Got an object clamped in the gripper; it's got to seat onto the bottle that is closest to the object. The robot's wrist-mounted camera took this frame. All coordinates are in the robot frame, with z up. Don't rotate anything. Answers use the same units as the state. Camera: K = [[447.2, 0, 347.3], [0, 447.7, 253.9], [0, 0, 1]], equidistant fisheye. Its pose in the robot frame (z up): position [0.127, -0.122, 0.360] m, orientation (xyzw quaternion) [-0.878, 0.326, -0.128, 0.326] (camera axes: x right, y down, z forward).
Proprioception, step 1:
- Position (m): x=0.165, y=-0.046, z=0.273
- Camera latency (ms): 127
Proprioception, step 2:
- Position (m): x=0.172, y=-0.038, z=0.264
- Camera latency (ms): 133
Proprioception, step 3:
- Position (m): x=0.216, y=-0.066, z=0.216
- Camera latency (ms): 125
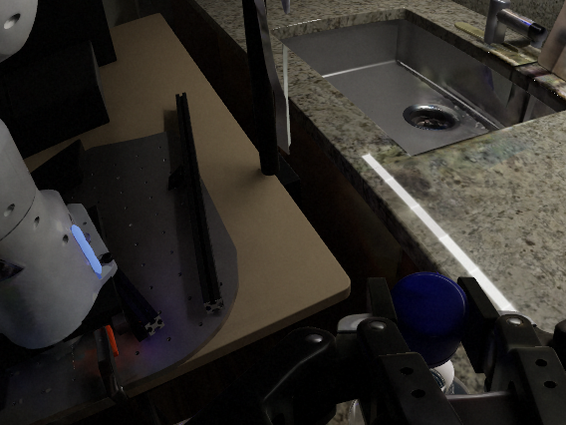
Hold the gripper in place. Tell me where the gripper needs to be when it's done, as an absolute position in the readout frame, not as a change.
x=0.216, y=-0.066, z=0.216
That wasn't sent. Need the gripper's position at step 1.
x=0.165, y=-0.046, z=0.273
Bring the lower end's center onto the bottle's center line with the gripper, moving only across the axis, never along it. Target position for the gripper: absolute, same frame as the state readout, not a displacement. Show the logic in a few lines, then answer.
Now at x=0.216, y=-0.066, z=0.216
Move by x=0.006, y=-0.005, z=0.000
x: 0.216 + 0.006 = 0.222
y: -0.066 - 0.005 = -0.071
z: 0.216 + 0.000 = 0.216
Final answer: x=0.222, y=-0.071, z=0.216
